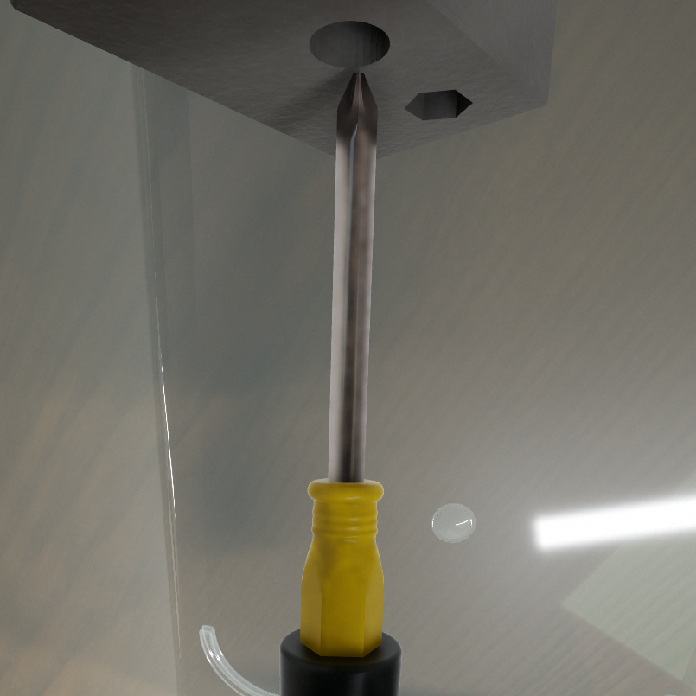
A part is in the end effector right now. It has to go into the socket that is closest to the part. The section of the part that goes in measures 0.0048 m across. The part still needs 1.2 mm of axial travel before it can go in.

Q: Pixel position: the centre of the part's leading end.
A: (358, 72)
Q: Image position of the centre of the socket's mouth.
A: (349, 45)
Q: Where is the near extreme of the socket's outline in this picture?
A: (349, 20)
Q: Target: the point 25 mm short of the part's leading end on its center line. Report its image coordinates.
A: (351, 298)
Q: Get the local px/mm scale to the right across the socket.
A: 8.9
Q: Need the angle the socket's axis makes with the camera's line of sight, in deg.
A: 64°
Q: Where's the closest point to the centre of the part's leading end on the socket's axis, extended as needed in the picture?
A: (349, 58)
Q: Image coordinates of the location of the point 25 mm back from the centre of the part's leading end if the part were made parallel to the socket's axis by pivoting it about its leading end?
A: (351, 298)
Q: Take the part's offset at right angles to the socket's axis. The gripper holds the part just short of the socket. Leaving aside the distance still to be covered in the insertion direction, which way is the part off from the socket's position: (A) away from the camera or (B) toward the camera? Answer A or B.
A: A
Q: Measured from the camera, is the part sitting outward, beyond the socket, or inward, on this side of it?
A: Outward
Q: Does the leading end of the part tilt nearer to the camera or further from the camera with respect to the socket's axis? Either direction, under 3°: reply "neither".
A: neither
